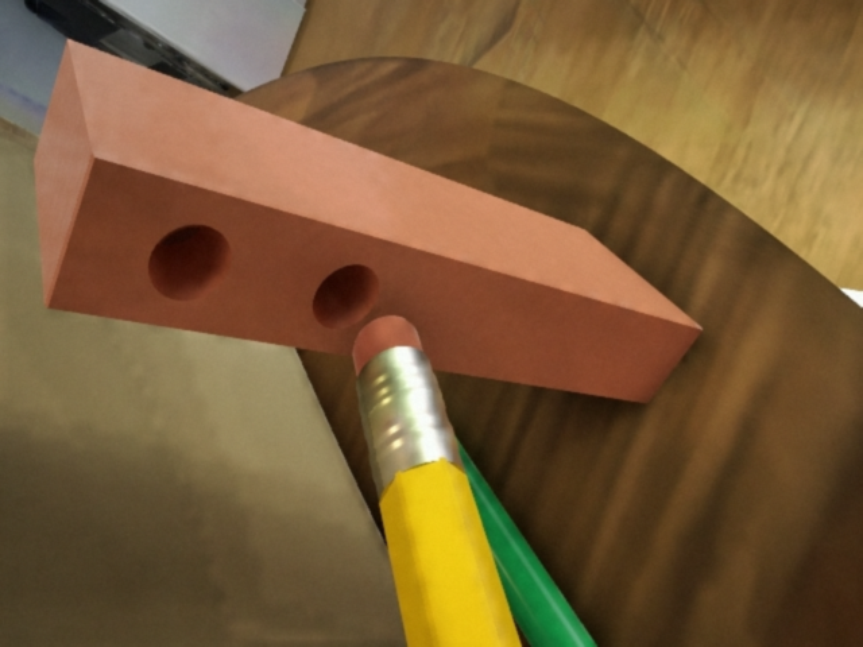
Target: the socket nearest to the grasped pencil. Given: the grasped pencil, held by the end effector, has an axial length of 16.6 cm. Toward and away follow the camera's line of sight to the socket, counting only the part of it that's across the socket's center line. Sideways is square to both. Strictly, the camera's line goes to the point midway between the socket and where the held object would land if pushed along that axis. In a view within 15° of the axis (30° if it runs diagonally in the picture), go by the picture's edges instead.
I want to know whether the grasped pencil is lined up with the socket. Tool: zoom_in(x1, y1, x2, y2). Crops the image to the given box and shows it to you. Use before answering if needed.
zoom_in(160, 100, 630, 570)
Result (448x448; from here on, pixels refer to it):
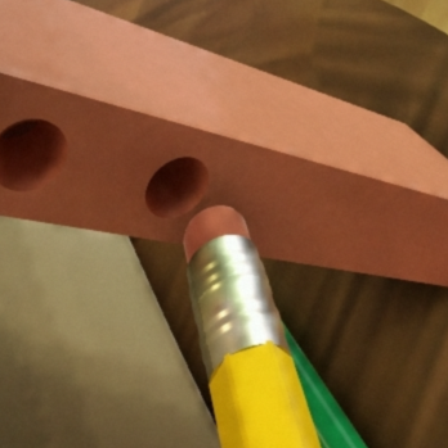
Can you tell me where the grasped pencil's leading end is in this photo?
[212, 226]
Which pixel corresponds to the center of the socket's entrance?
[177, 188]
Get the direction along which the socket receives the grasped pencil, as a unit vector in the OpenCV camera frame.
[-0.42, -0.57, 0.70]
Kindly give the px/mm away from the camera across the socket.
6.7
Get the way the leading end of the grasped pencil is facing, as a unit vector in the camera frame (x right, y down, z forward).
[-0.22, -0.63, 0.74]
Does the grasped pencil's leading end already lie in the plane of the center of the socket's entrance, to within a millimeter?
no
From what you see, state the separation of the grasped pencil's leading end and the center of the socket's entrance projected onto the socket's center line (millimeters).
11.1 mm
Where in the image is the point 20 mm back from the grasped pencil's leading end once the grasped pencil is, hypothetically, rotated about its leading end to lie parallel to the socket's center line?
[305, 370]
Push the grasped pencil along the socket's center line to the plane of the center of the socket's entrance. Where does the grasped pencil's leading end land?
[176, 169]
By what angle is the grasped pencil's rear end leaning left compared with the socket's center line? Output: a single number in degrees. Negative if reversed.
11.8
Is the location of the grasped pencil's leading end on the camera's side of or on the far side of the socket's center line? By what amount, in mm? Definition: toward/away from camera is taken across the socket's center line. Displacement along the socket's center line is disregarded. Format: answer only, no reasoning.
camera's side, 2.4 mm
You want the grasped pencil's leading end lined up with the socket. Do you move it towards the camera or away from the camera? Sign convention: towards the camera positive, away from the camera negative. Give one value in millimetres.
-2.4
